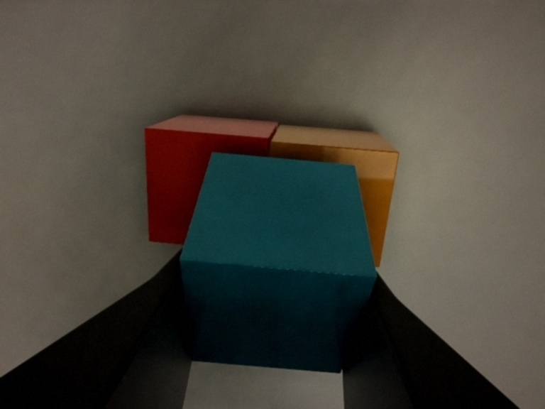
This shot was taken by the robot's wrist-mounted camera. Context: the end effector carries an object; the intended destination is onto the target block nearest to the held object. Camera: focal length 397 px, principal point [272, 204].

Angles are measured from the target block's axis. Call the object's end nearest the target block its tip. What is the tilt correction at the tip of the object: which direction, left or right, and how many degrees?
Right, 3°
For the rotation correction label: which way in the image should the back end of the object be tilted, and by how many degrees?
Left, 3°
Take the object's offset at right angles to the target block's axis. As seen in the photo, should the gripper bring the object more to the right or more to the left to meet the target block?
It should bring it more to the right.
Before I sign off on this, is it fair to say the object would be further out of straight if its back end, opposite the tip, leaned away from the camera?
Yes
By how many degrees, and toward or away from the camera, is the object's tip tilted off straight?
21 degrees, toward the camera.
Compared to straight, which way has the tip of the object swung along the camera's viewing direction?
Toward the camera
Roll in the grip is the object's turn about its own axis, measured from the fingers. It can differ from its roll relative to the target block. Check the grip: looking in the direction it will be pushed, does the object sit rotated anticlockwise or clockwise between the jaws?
It sits rotated clockwise between the jaws.
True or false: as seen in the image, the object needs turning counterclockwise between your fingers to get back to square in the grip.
True
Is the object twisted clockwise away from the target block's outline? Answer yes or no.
Yes
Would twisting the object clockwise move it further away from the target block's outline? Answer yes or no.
Yes
